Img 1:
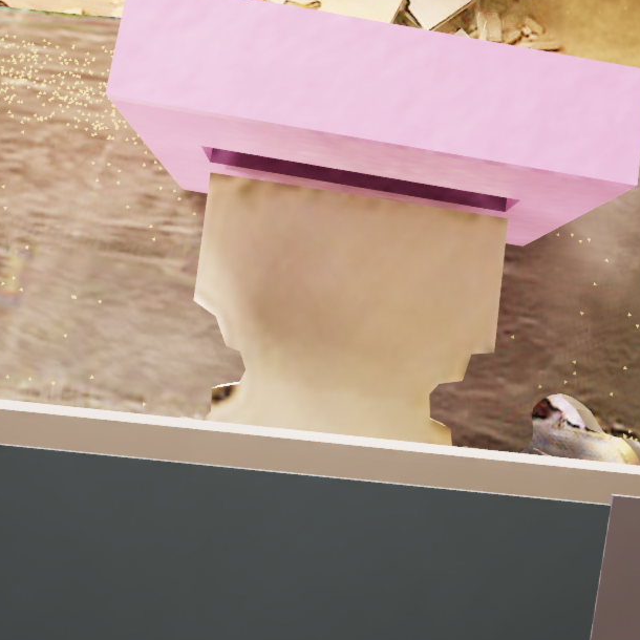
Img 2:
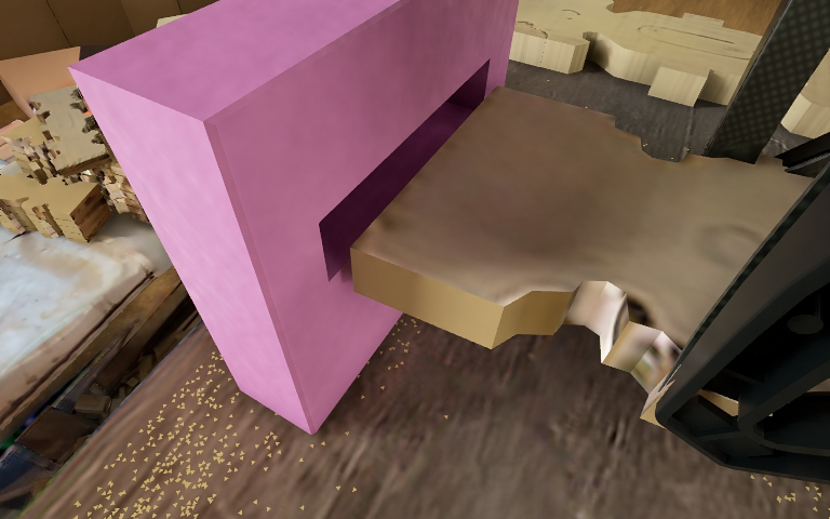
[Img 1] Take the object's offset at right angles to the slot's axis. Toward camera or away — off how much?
4.1 mm away from the camera.
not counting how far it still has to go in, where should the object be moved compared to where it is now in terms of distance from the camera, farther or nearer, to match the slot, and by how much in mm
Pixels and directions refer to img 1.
nearer, 4.1 mm
